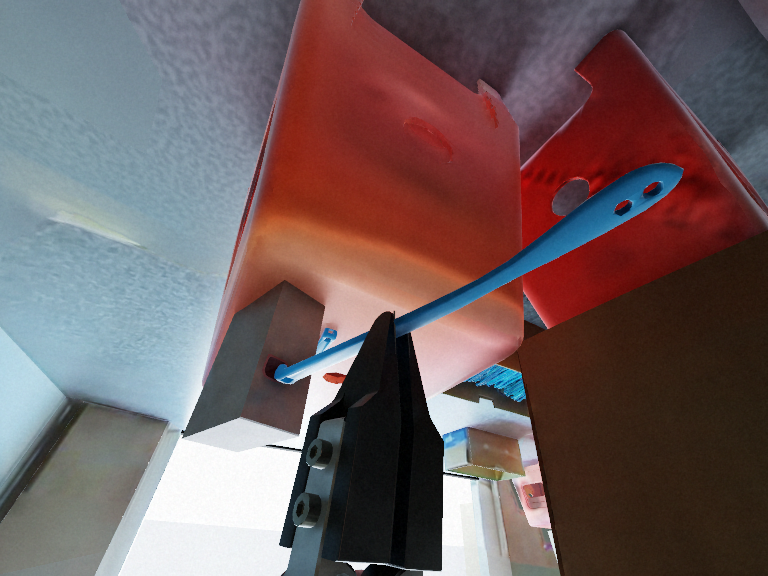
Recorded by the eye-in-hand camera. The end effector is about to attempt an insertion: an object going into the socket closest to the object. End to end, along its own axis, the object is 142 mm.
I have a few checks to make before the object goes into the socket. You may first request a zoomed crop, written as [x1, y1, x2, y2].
[220, 330, 320, 430]
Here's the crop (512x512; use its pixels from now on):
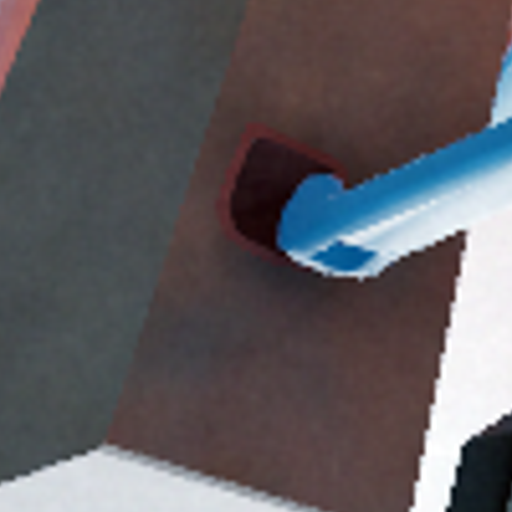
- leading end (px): (317, 239)
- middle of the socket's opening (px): (283, 199)
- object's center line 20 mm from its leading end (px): (454, 166)
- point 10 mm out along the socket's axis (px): (353, 167)
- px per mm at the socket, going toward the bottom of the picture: 11.7
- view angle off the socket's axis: 36.1 deg
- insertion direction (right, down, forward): [-0.76, 0.40, 0.52]
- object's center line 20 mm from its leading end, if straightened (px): (467, 174)
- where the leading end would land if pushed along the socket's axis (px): (308, 242)

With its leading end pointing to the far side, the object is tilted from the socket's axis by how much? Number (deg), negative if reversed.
2.3

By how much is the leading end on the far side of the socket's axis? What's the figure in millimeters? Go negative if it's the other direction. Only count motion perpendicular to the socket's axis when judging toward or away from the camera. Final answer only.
0.7

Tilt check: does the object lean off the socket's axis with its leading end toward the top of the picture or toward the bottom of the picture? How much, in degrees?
down, 2.8 deg

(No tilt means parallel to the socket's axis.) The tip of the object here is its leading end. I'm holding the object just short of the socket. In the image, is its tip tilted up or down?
Down

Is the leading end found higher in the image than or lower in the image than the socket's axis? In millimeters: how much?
lower, 4.2 mm

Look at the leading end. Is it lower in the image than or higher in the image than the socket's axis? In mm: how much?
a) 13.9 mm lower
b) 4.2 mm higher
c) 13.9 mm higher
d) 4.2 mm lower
d
